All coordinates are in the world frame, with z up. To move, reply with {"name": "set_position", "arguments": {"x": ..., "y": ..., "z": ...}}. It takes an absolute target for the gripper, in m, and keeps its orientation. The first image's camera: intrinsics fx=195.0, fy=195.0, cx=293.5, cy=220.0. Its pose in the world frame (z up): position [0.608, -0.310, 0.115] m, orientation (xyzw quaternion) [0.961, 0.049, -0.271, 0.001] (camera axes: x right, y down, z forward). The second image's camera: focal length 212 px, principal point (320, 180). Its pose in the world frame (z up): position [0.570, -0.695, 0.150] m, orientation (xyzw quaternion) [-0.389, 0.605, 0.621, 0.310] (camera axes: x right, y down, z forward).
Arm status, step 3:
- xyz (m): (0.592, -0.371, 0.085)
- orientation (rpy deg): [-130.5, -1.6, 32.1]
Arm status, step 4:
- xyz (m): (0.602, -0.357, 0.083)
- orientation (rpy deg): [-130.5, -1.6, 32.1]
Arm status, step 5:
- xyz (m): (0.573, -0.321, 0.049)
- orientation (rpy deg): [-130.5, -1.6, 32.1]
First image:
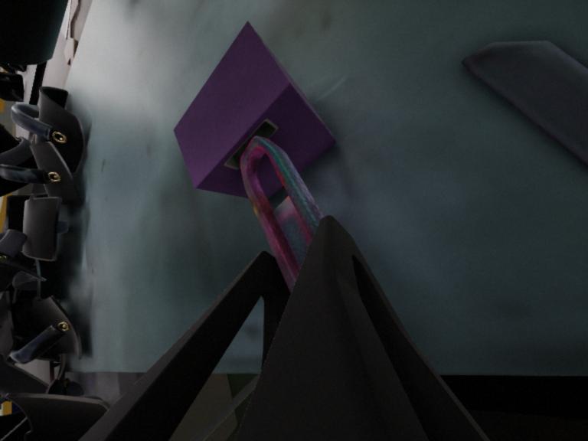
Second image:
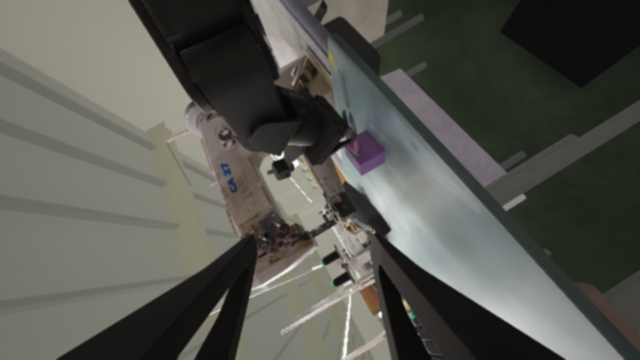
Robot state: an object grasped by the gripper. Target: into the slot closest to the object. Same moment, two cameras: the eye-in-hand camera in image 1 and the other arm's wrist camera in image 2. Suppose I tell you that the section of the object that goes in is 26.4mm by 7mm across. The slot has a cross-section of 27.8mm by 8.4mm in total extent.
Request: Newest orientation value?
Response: [-130.5, -1.6, 32.1]
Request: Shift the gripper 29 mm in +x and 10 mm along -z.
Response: {"name": "set_position", "arguments": {"x": 0.602, "y": -0.321, "z": 0.039}}
